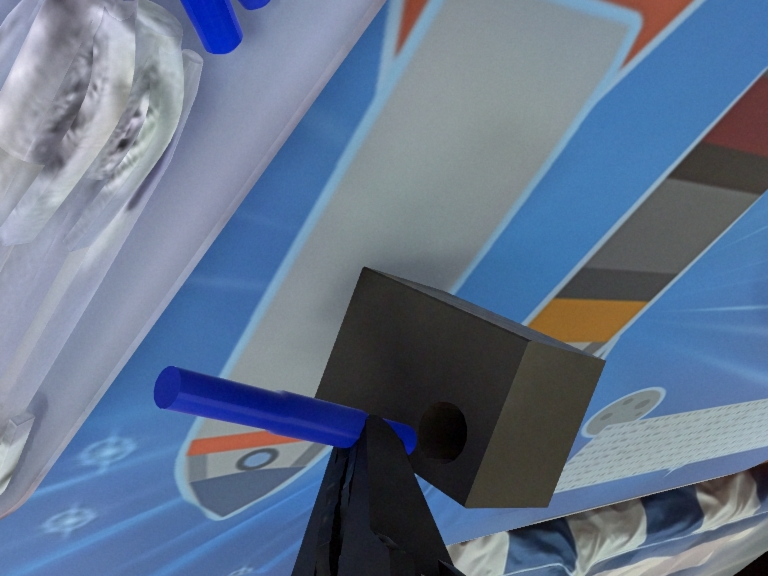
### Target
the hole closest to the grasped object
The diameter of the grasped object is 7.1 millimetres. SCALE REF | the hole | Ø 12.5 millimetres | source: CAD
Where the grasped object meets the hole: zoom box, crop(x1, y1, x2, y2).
crop(250, 320, 490, 560)
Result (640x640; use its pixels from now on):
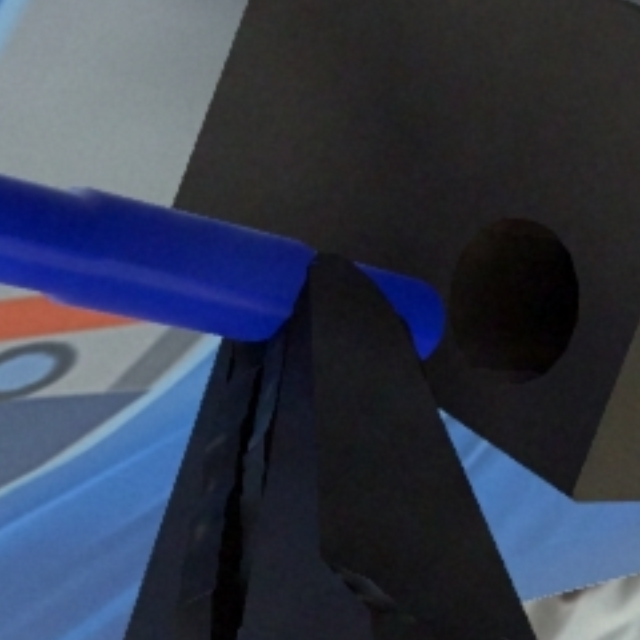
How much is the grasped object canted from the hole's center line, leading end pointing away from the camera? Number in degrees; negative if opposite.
3
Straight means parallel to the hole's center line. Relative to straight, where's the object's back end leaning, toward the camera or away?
It's leaning toward the camera.
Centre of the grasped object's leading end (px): (420, 323)
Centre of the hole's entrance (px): (512, 300)
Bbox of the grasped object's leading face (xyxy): [388, 282, 453, 365]
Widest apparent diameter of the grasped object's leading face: 84 px
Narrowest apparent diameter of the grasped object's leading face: 65 px
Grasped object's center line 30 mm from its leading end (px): (127, 257)
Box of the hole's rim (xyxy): [448, 217, 579, 385]
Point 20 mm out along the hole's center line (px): (332, 282)
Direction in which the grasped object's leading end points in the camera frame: [0.63, 0.28, 0.73]
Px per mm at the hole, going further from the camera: 10.4
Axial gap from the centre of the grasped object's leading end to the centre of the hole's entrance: 10.3 mm
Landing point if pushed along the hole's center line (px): (509, 331)
